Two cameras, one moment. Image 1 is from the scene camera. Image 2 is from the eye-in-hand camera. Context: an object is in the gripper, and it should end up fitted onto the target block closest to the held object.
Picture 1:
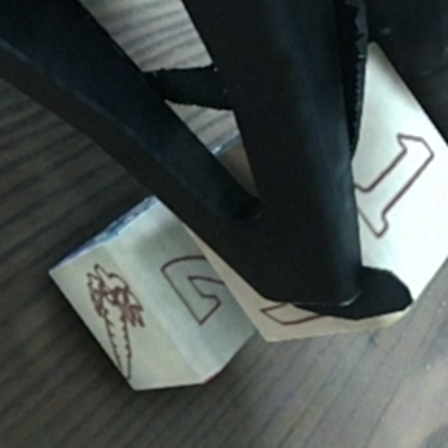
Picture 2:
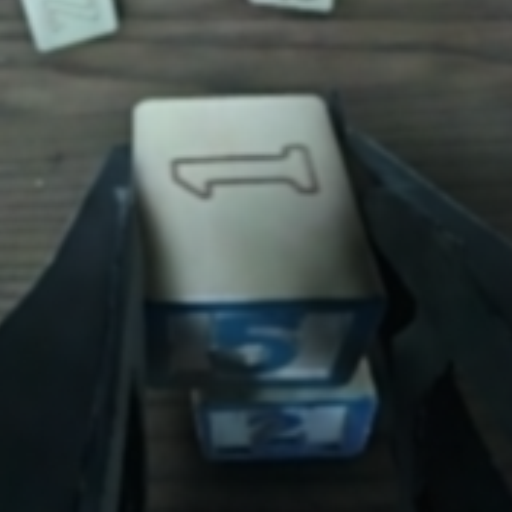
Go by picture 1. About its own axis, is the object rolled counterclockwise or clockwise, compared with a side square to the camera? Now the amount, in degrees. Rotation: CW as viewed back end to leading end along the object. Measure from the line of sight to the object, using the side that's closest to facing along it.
15° counterclockwise

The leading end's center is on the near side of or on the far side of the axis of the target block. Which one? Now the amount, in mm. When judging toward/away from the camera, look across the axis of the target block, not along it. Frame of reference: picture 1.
5 mm to the far side

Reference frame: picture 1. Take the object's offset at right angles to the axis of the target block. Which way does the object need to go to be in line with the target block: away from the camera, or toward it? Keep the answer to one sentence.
It needs to go toward the camera.

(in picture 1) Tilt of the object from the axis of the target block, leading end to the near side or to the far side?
Far side

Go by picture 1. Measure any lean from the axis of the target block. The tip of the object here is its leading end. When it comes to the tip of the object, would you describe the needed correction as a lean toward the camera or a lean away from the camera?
Toward

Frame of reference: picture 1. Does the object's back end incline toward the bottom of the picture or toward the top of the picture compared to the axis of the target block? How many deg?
0°

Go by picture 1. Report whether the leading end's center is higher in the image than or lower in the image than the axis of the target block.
Higher

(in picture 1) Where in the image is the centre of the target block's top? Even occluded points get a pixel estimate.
[212, 261]

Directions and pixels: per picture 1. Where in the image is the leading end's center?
[263, 219]

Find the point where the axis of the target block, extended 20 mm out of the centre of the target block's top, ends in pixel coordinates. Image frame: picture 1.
[283, 234]

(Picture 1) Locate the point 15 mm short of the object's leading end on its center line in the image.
[318, 195]

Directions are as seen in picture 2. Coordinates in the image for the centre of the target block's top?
[267, 300]

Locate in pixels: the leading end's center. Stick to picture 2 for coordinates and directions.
[232, 283]

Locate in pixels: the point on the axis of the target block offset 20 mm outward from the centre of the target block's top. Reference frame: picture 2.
[268, 243]

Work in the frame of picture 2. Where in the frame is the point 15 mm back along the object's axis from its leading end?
[237, 238]

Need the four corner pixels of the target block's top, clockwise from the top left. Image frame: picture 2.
[183, 225], [324, 215], [376, 398], [196, 406]

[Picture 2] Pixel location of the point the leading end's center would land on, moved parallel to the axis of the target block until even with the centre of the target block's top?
[234, 313]

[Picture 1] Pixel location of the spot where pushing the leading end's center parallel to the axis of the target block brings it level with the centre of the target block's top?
[227, 234]

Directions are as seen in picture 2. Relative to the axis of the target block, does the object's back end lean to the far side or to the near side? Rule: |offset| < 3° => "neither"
neither
